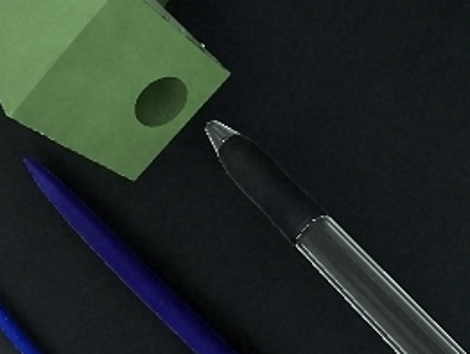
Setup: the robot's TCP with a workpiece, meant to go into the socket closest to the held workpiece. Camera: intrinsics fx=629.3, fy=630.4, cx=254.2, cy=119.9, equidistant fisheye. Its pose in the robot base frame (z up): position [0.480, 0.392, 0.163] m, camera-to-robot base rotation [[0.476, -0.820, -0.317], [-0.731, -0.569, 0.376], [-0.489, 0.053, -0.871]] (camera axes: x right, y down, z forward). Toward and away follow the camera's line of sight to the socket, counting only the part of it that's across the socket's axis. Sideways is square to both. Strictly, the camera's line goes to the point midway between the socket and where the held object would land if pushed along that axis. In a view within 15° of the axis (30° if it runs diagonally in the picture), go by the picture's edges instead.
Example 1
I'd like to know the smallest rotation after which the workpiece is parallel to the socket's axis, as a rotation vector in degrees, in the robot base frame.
[-5, 0, 1]
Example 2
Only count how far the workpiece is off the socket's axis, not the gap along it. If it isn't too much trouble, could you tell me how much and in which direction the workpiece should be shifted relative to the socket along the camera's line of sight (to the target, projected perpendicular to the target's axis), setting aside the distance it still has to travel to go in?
4.1 mm toward the camera
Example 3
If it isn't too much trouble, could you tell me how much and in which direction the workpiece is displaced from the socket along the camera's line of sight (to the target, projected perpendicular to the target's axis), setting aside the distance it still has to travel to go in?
4.1 mm away from the camera
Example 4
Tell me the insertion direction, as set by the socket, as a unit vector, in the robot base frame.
[0.00, 0.95, -0.30]
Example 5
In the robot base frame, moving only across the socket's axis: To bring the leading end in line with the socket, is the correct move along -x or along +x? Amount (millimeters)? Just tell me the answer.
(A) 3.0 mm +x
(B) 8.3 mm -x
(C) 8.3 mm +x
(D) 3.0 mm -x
D
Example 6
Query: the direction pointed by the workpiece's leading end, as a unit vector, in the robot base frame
[0.02, 0.98, -0.21]
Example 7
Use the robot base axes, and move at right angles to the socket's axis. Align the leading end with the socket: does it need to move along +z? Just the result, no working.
Yes
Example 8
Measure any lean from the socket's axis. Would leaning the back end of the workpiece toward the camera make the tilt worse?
No
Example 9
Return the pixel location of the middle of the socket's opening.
(161, 102)
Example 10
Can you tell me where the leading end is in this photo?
(210, 125)
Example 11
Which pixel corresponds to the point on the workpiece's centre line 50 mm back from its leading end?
(341, 262)
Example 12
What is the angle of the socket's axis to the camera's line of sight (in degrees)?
45°
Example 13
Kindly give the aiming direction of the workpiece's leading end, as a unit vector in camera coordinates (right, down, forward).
[-0.60, -0.59, 0.55]
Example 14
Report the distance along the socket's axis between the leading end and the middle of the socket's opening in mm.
13.7 mm
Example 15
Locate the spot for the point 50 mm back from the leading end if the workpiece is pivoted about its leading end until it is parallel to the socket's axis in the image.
(332, 260)
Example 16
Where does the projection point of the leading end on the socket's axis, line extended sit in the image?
(186, 132)
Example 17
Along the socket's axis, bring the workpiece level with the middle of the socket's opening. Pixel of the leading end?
(185, 96)
